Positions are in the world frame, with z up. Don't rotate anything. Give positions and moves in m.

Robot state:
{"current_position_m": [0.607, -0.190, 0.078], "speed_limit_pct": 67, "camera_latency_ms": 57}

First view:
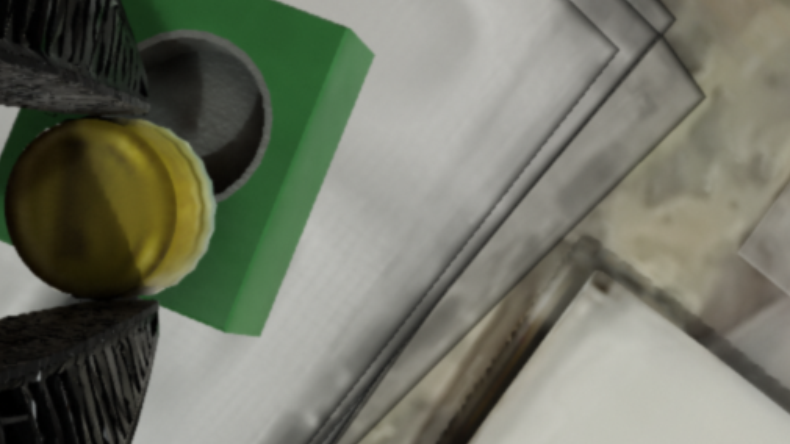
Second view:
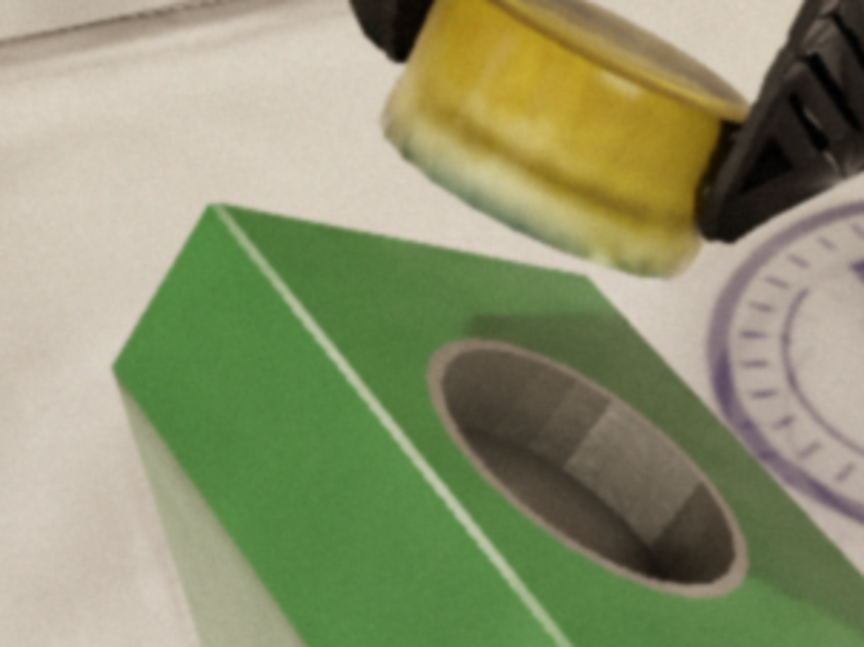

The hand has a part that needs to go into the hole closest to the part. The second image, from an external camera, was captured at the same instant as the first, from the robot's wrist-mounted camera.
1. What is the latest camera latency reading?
57 ms
